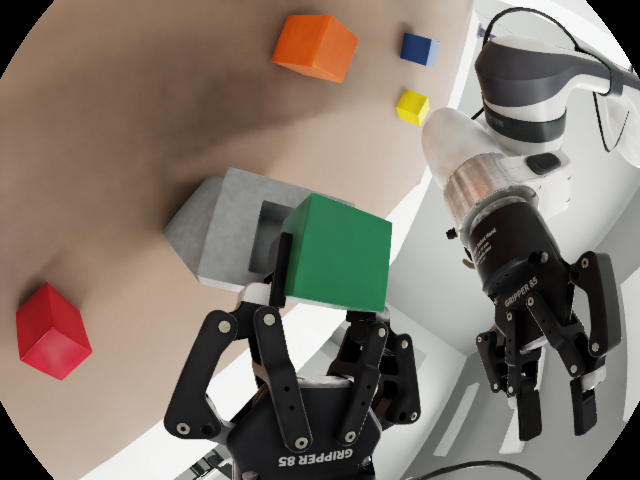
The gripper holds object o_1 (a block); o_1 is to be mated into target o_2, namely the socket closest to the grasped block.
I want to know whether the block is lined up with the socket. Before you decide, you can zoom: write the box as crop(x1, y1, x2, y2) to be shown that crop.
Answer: crop(210, 150, 410, 350)
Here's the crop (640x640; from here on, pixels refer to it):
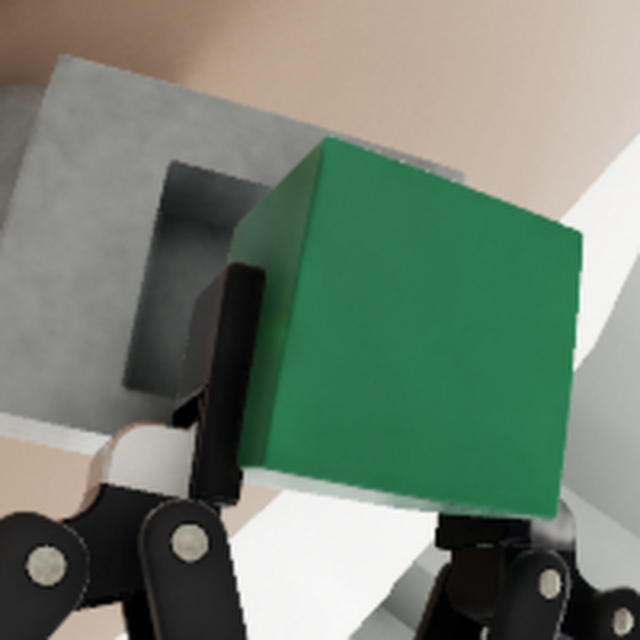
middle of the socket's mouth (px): (263, 295)
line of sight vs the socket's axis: 25°
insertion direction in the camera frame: [-0.38, 0.31, 0.87]
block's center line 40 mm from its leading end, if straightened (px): (414, 315)
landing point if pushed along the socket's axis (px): (314, 378)

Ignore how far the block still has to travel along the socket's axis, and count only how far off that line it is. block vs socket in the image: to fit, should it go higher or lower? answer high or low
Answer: high

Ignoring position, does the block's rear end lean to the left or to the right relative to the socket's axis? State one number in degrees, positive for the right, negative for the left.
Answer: 2

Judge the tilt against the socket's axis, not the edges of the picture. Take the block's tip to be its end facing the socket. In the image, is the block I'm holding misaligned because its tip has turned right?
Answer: No

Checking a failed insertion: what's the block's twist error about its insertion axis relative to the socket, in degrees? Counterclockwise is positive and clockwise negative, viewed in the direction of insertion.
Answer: -2°

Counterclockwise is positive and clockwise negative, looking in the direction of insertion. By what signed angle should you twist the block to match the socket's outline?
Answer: +2°

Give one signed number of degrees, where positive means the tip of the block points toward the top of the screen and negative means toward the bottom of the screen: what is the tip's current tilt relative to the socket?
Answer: 6

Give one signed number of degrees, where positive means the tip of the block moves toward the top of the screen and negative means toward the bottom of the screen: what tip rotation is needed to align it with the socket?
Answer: -6
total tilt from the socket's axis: 6°
